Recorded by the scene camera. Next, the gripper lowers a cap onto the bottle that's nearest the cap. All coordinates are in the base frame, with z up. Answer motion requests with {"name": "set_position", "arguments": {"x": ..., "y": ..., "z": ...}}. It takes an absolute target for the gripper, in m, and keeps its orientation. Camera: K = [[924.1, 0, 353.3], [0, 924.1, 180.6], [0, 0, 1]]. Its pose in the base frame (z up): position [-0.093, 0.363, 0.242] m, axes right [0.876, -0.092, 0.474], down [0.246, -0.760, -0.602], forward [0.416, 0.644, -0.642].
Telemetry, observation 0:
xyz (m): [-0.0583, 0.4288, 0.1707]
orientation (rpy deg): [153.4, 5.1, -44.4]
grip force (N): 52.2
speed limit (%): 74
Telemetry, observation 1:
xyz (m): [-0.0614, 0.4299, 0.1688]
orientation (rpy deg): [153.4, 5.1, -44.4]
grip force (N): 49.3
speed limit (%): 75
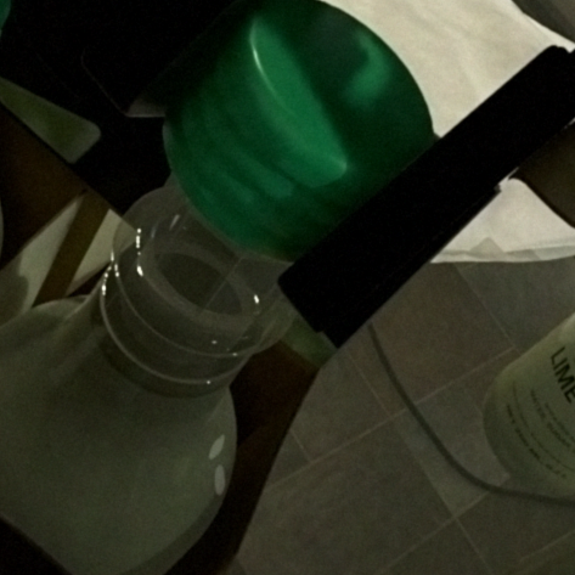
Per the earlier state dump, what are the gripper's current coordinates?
[-0.0614, 0.4299, 0.1688]

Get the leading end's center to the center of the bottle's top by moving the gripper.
{"name": "set_position", "arguments": {"x": -0.0597, "y": 0.4298, "z": 0.1647}}

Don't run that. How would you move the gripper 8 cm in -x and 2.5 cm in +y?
{"name": "set_position", "arguments": {"x": -0.1414, "y": 0.4549, "z": 0.1688}}

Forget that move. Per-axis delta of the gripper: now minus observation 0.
[-0.0031, 0.0011, -0.0019]
